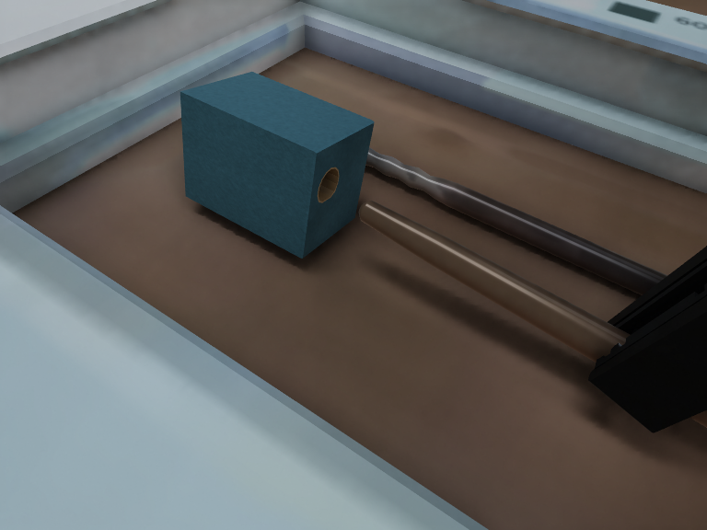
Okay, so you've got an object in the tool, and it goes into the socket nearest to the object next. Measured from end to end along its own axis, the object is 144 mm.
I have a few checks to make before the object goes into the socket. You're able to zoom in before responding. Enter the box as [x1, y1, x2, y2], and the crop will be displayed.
[260, 130, 480, 350]
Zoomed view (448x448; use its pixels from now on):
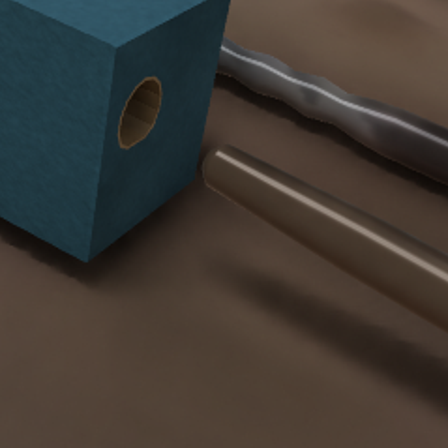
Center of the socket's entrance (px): (140, 113)
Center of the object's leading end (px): (207, 159)
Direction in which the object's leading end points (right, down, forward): [-0.83, -0.50, 0.26]
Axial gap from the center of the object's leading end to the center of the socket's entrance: 9.4 mm
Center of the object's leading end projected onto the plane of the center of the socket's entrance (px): (144, 129)
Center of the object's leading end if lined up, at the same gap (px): (205, 143)
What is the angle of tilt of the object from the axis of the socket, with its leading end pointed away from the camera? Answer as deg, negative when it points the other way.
-3.0
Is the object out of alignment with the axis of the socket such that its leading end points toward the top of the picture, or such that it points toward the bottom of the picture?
Up
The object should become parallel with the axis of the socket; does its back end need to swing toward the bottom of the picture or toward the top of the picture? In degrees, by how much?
Up, 3.8 degrees
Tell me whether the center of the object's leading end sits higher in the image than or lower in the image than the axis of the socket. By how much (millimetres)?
Lower, 1.6 mm
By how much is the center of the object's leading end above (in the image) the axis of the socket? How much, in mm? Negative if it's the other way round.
-1.6
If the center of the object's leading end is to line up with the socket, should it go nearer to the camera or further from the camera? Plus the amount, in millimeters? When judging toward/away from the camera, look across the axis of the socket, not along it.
Nearer, 3.0 mm
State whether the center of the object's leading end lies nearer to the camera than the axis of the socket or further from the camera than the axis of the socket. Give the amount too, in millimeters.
Further, 3.0 mm
